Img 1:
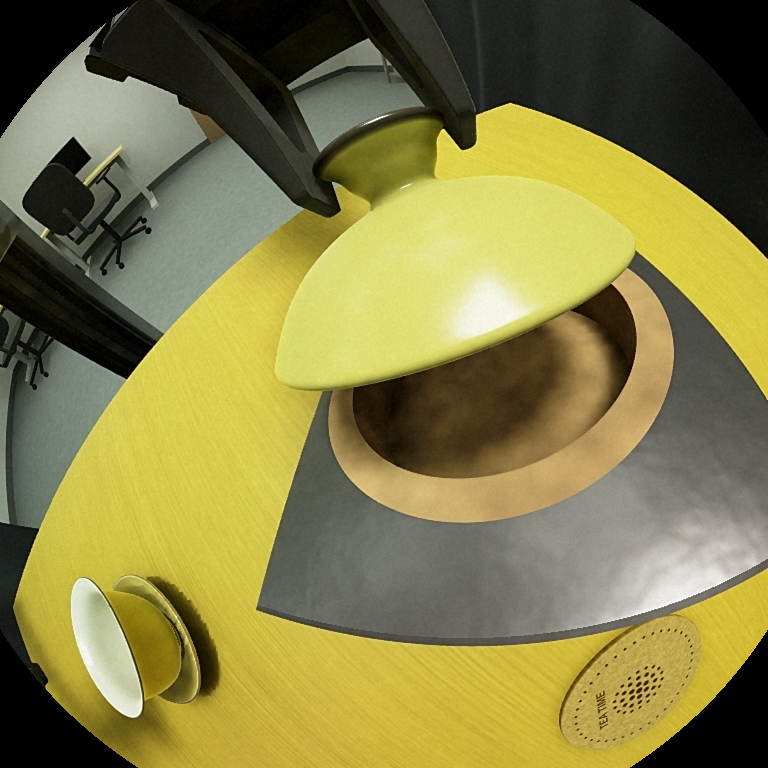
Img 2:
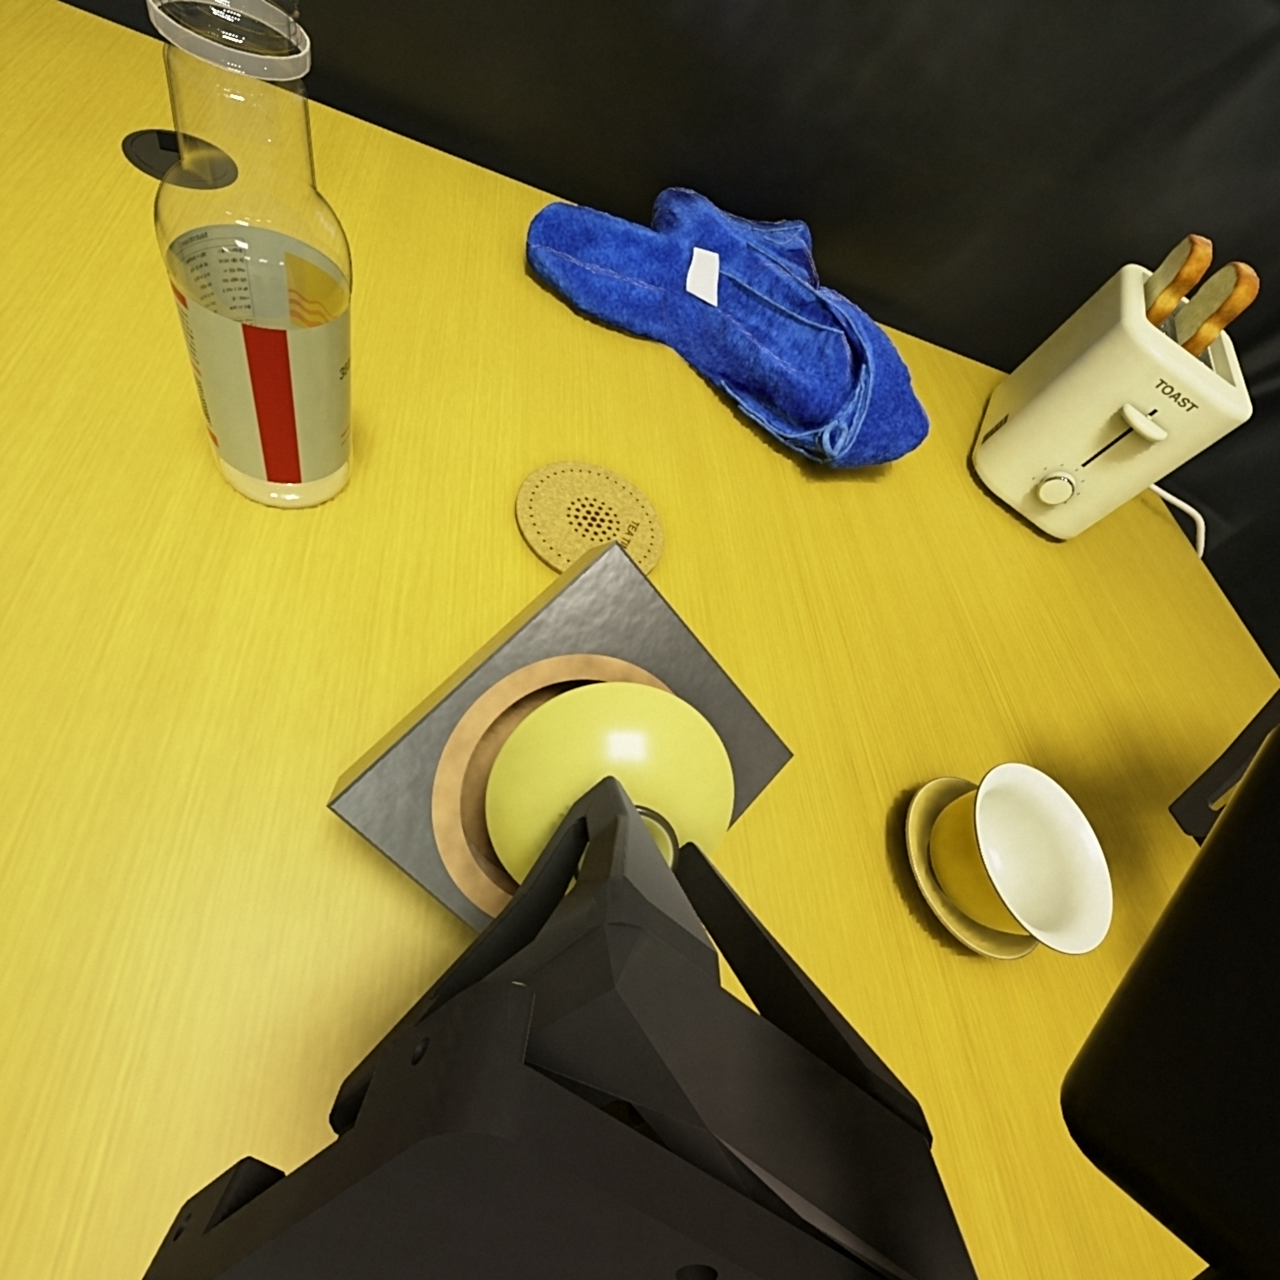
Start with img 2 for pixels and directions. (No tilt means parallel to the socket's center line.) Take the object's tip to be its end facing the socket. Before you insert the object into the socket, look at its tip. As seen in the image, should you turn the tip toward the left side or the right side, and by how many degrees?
The left side, 12 degrees

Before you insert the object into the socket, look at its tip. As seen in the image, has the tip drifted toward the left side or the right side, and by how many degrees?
The right side, 12 degrees

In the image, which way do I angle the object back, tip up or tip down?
Tip down

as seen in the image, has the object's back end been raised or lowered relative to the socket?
it's been lowered.

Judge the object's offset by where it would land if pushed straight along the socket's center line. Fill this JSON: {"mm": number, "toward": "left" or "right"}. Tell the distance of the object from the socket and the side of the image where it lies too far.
{"mm": 5.1, "toward": "right"}

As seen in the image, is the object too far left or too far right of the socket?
Too far right

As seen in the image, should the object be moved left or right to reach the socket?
Left

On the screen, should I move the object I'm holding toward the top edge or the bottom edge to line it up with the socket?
bottom
